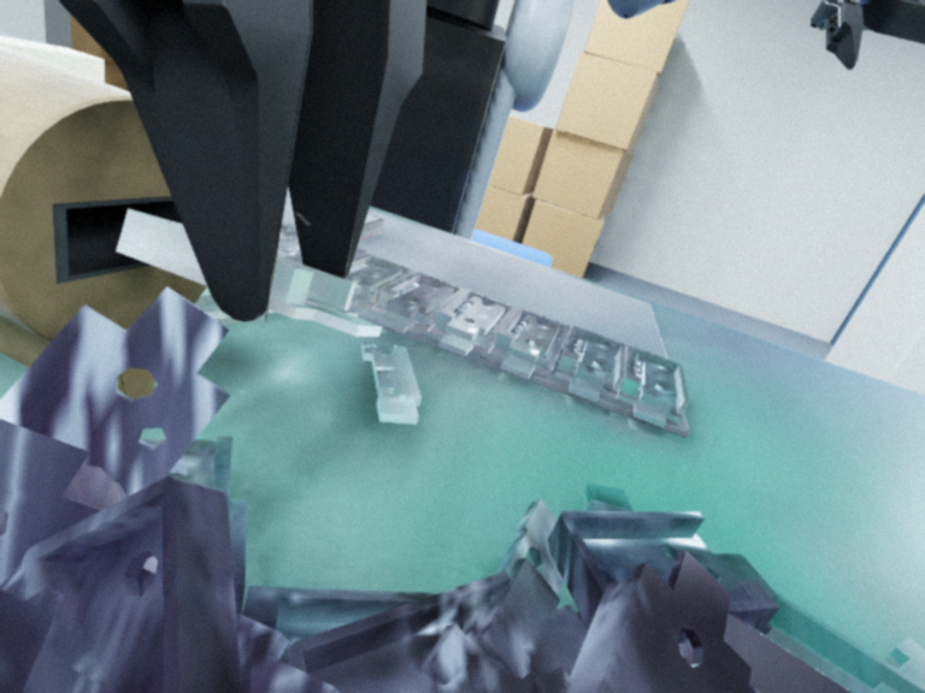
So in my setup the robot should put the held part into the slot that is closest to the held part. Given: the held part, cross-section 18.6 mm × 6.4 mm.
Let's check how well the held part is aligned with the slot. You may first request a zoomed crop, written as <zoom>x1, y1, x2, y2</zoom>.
<zoom>0, 30, 530, 560</zoom>
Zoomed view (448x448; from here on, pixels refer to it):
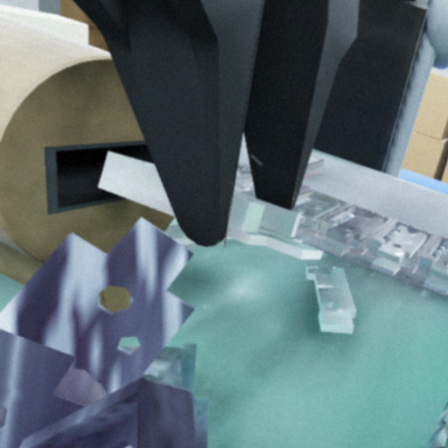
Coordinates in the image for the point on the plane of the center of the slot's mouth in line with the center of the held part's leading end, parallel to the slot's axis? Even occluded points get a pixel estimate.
(118, 167)
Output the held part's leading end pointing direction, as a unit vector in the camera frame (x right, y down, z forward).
[-0.92, -0.33, 0.22]
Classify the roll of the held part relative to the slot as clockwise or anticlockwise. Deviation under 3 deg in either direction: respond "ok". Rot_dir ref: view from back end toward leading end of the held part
clockwise
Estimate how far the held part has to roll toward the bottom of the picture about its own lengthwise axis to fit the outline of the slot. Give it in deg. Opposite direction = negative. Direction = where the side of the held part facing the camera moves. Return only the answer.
19
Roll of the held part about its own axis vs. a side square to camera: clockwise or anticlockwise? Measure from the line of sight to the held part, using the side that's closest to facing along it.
anticlockwise
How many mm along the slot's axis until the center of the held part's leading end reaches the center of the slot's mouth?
6.0 mm
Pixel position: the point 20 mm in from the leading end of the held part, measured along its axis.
(229, 210)
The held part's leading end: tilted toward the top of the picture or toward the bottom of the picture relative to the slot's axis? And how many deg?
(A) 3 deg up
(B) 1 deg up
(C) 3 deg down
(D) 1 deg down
C
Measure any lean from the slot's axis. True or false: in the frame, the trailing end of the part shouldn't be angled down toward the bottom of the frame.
False
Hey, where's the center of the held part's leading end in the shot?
(142, 178)
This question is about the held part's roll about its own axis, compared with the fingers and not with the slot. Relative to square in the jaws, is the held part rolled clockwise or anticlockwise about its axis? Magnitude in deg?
clockwise, 20 deg
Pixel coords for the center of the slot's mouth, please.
(115, 172)
